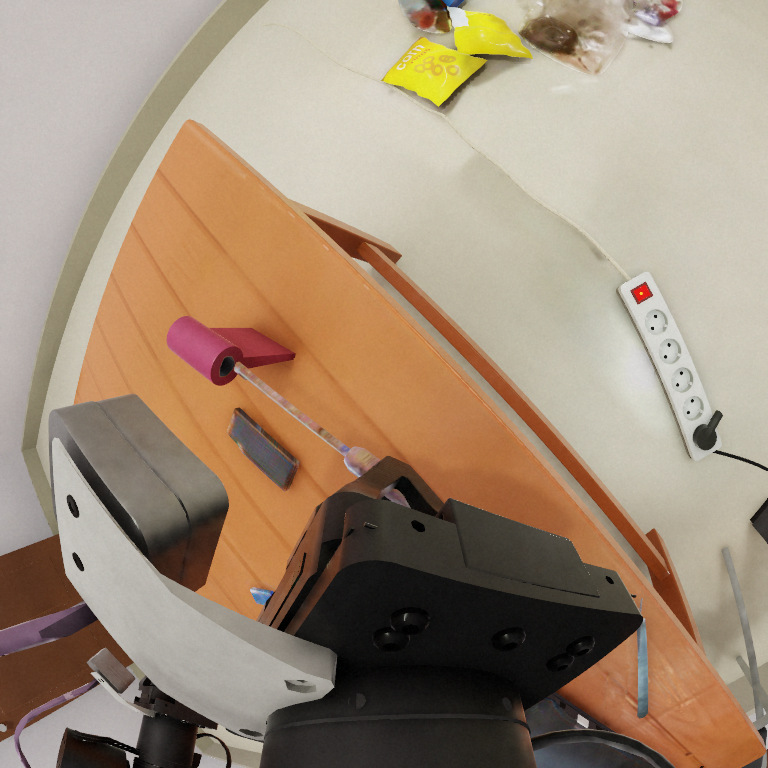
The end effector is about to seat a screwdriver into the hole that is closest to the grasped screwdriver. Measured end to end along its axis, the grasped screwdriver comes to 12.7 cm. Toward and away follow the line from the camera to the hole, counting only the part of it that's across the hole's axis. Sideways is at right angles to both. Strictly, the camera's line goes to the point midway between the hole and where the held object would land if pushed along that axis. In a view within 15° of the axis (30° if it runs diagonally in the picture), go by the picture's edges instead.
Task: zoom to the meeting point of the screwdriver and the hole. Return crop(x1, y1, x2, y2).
crop(200, 310, 300, 410)
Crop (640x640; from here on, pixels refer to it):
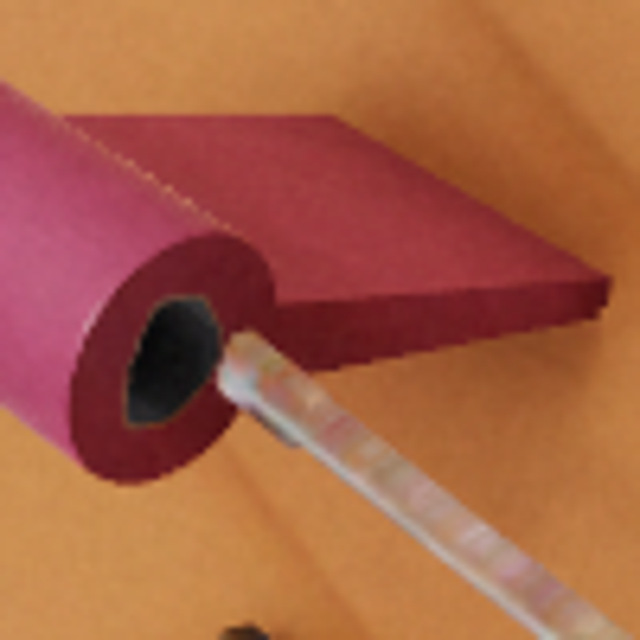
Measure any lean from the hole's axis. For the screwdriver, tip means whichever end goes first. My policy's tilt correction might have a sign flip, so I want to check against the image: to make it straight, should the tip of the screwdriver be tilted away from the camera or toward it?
The tip should be tilted away from the camera.
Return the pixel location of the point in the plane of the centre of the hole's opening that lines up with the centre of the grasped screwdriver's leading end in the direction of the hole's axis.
(224, 352)
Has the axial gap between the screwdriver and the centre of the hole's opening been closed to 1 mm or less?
Yes
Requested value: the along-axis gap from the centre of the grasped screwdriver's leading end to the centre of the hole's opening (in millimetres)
1
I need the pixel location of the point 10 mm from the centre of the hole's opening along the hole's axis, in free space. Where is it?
(260, 420)
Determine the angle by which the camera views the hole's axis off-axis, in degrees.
50.9
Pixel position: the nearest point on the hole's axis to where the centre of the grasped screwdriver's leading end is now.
(181, 365)
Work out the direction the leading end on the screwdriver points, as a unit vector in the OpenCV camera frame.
[-0.80, -0.53, 0.28]
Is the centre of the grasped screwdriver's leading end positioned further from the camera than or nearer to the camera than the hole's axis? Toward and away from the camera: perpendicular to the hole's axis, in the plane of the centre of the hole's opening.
Further
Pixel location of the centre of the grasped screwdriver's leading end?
(230, 356)
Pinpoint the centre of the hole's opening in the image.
(175, 361)
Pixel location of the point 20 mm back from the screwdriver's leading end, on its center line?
(400, 494)
